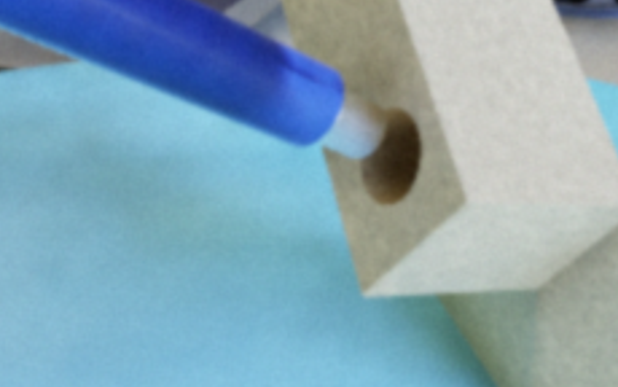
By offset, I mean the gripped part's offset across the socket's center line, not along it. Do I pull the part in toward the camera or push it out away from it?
Pull it in toward the camera, 1.8 mm.
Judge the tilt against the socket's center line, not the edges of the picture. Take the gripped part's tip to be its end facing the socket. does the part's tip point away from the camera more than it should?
yes
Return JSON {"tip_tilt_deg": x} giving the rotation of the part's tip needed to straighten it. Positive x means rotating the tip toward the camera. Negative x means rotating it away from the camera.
{"tip_tilt_deg": 5}
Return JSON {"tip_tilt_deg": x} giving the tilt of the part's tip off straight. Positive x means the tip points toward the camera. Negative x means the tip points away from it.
{"tip_tilt_deg": -5}
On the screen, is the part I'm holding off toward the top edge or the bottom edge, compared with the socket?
top
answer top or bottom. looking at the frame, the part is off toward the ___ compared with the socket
top
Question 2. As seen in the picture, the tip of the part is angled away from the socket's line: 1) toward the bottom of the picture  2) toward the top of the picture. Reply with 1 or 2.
1
